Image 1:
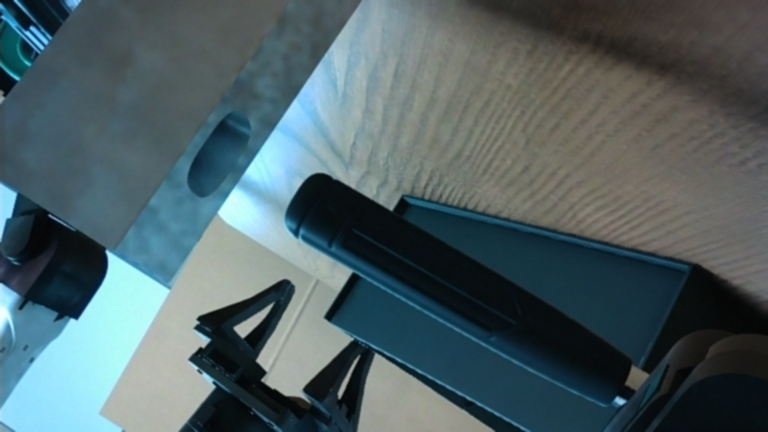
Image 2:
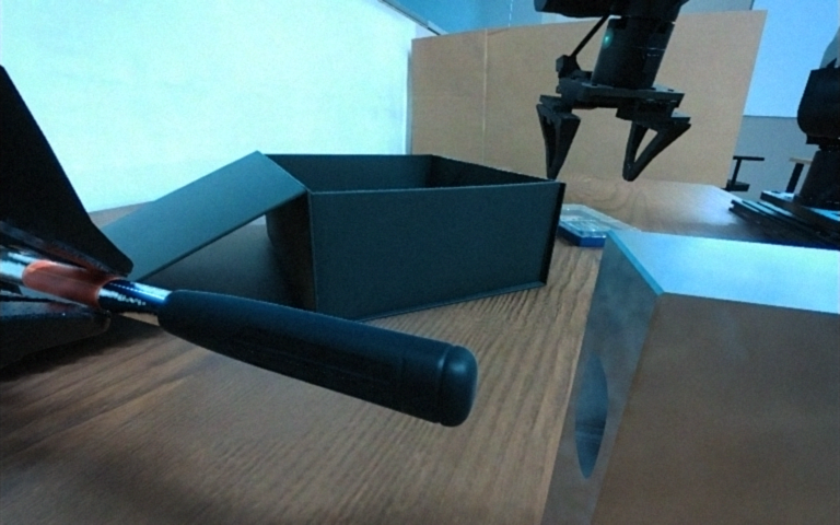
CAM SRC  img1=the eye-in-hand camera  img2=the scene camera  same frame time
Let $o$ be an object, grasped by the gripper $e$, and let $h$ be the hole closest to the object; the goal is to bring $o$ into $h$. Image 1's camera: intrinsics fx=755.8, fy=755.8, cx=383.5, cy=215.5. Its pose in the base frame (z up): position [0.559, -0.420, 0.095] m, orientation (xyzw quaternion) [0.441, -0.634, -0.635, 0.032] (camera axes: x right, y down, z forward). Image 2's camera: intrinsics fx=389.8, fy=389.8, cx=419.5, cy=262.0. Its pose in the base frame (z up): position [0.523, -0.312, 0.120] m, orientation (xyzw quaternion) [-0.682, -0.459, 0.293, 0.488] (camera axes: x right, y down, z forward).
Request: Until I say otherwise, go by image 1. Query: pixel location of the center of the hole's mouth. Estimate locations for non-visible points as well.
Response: [220, 154]
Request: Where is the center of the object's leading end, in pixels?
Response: [295, 196]
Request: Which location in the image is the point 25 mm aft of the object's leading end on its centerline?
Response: [390, 251]
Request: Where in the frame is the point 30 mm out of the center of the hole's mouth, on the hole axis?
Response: [326, 214]
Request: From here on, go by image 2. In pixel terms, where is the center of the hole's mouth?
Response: [589, 413]
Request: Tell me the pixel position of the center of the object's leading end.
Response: [474, 391]
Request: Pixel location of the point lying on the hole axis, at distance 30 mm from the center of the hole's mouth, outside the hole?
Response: [432, 384]
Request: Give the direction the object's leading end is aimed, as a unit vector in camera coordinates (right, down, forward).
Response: [0.93, 0.15, -0.32]
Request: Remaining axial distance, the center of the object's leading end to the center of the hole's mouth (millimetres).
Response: 21.5 mm
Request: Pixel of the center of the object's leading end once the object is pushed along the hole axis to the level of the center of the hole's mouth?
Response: [588, 412]
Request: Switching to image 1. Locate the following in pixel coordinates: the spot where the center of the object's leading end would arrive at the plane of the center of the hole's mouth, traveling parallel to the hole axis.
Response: [221, 154]
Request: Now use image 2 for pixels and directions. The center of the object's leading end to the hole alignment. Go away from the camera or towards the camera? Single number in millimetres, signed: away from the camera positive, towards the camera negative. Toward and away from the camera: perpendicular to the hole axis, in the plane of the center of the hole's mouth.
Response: -0.4
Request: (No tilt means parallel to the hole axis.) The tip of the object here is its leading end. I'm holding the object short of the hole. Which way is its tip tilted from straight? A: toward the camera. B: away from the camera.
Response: A
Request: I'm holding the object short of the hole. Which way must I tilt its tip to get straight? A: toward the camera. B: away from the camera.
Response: B
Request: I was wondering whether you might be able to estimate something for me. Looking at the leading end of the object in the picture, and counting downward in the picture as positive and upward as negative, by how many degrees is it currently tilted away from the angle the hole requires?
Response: +4°
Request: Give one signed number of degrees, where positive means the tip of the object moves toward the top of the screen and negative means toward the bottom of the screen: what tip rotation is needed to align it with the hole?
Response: 4
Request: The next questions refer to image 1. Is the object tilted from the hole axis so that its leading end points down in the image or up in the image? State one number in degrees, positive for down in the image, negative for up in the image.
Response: 0
